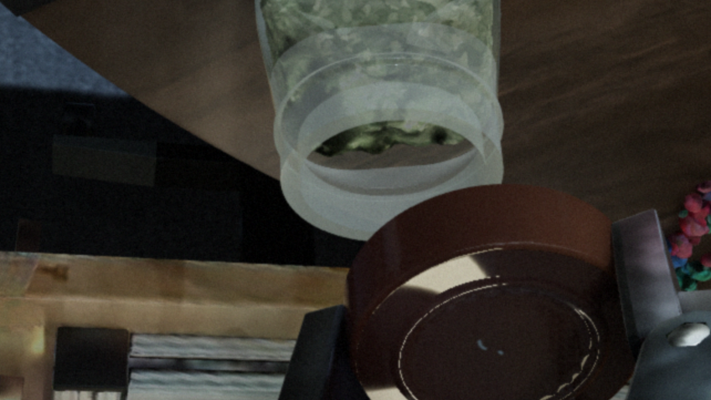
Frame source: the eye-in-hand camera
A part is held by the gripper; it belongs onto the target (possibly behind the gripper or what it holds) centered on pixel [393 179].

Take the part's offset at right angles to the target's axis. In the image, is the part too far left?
No

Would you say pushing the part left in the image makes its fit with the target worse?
No

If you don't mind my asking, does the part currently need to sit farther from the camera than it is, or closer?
farther

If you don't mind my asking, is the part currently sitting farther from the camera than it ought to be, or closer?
closer

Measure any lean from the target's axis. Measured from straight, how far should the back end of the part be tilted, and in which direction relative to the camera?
12°, away from the camera

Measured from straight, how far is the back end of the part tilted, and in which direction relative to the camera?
12°, toward the camera
